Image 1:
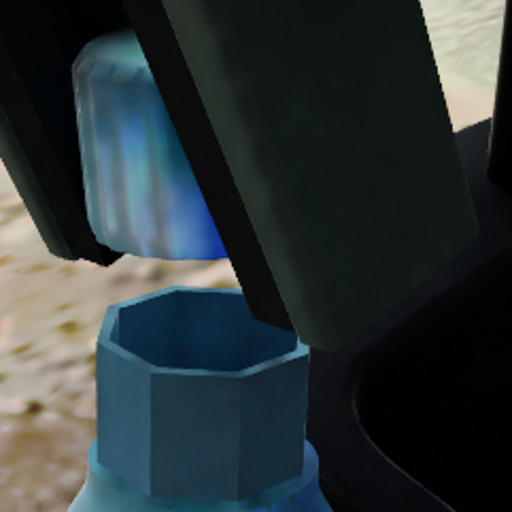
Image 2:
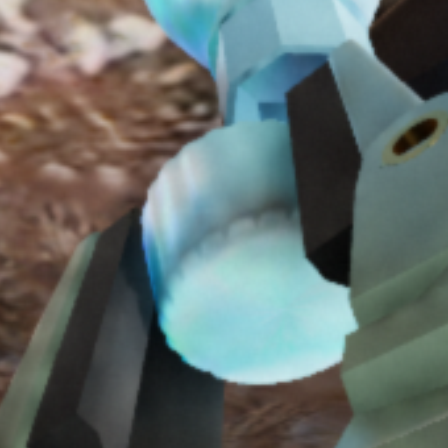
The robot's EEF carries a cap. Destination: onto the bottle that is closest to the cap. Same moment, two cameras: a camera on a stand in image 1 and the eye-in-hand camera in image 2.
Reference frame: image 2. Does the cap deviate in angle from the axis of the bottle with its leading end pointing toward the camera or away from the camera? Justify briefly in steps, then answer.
If it were straight, the cap would be seen about 46° from end-on
It's seen about 40° from end-on
Its back end leans 46 - 40 = 6° toward the camera, so its leading end points away from the camera
Answer: Away
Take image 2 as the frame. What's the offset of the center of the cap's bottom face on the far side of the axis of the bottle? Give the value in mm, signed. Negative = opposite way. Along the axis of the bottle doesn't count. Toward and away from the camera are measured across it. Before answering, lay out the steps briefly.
Image 2: leading end at [252, 212], bottle at [304, 110]
Image 1: leading end at [234, 215], bottle at [205, 329]
Let g be the gap along the axis, d the offset away from image 2's camera, and s the offset to the right in image 2
s ≈ -10.4 mm
In image 2 it looks 12.2 mm out along the axis: 0.65 g + 0.76 d + 0.05 s = 12.2
In image 1 it looks 12.5 mm out along the axis: 0.91 g + 0.08 d + 0.41 s = 12.5
Solving: g = 18.3 mm, d = 1.1 mm
Answer: 1.1
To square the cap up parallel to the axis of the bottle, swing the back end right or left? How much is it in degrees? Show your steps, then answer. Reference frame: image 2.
Leading end at [252, 212]
10 mm back along its center line: [267, 258]
If it were straight, that would be at [260, 265]
The difference has a component of 7.9 px right
At about 7.49 px/mm, that's 7.9 / 7.49 = 1.1 mm
Its back end leans asin(1.1 / 10) = 6° that way, so its leading end points left
Answer: 6 degrees left
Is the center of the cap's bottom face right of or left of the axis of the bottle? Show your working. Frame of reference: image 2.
Leading end at [252, 212], bottle at [304, 110]
Gap along the axis ≈ 18.5 mm
Pushed straight on, it lands at [239, 128]
Its miss has a component of 66.5 px left
Scale that way ≈ 6.37 px/mm
Offset = 66.5 / 6.37 = 10.4 mm
Answer: Left
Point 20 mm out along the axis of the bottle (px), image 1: [209, 169]
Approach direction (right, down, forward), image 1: [-0.01, 0.90, 0.44]
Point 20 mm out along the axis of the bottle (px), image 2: [325, 201]
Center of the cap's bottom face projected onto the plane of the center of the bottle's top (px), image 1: [230, 367]
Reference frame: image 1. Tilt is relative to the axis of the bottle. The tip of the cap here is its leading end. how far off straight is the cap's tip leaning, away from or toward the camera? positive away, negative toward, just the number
-5°
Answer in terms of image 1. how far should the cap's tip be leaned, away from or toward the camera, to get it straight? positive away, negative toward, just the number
+5°
